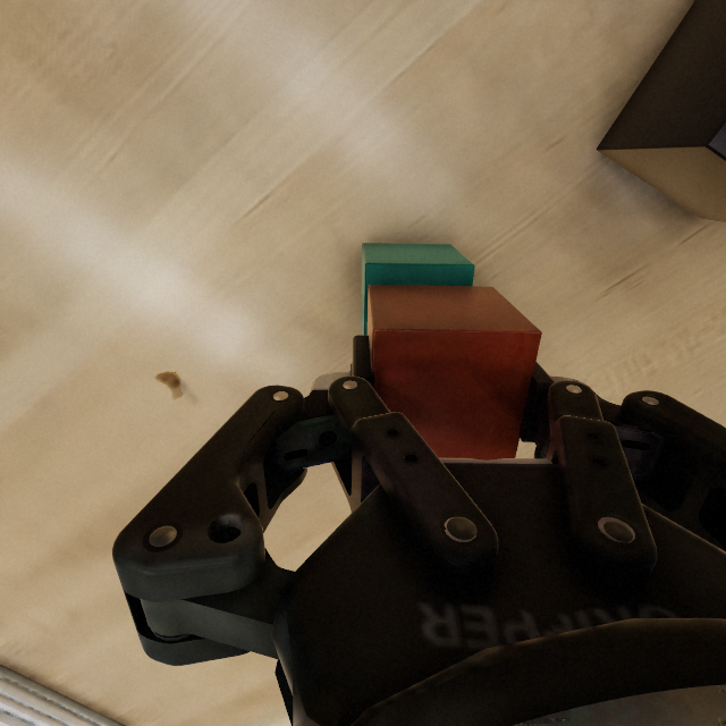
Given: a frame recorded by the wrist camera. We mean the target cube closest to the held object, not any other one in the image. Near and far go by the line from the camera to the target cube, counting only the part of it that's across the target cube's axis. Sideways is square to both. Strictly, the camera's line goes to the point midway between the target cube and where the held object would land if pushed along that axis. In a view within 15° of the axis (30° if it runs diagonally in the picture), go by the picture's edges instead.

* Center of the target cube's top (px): (417, 316)
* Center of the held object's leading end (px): (426, 343)
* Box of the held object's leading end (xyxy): [365, 283, 493, 395]
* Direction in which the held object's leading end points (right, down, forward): [-0.01, -0.43, 0.90]
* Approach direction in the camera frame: [-0.02, -0.43, 0.90]
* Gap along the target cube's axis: 0.58 cm
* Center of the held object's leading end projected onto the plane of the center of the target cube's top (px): (424, 338)

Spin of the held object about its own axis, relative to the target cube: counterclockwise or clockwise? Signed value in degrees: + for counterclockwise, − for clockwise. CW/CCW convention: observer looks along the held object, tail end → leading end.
0

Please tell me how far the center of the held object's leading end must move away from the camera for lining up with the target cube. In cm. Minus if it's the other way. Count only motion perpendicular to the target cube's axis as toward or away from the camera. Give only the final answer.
-1.03

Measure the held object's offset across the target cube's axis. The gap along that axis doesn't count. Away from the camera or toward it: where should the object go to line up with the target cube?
Toward it
